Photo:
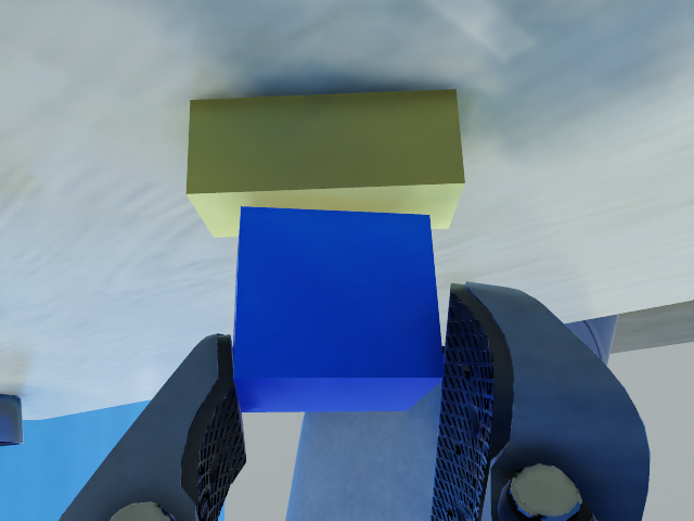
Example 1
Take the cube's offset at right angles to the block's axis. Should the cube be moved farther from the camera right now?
No

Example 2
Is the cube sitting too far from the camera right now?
Yes

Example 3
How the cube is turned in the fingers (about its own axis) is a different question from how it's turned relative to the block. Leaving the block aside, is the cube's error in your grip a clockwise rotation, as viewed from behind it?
Yes

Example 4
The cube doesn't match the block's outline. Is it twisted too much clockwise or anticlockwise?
clockwise

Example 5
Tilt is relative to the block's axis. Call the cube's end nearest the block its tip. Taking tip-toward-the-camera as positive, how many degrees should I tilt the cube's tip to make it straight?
7 degrees

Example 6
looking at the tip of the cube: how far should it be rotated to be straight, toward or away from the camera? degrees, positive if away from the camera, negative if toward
-7°
